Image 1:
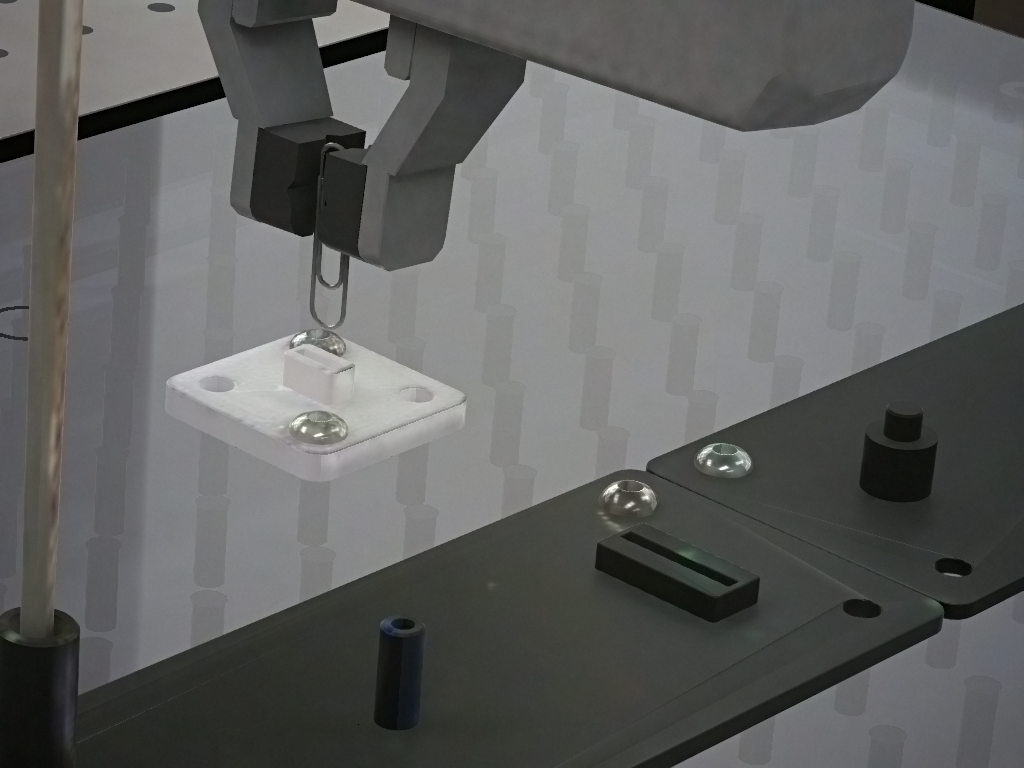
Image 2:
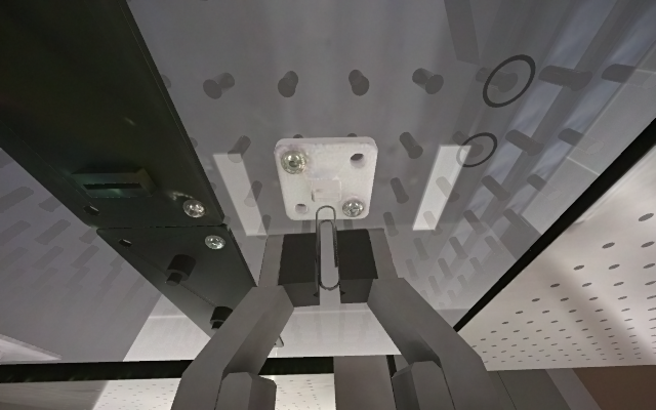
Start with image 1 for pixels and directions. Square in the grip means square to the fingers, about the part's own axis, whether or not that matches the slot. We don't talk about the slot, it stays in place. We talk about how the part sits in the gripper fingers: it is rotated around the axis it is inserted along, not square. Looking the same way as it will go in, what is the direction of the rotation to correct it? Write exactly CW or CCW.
CW

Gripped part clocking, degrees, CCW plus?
+6°

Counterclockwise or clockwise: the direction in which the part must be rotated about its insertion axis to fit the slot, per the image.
clockwise

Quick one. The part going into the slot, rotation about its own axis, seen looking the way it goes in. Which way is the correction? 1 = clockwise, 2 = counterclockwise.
1

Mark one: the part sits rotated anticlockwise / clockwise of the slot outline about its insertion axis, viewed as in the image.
anticlockwise

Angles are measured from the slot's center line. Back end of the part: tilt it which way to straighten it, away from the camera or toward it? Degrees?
Toward the camera, 2°

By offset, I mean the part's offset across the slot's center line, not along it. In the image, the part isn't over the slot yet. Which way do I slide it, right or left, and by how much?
Left, 0.9 mm

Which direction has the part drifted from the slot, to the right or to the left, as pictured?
It has drifted to the right.

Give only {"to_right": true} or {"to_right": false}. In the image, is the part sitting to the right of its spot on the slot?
{"to_right": true}
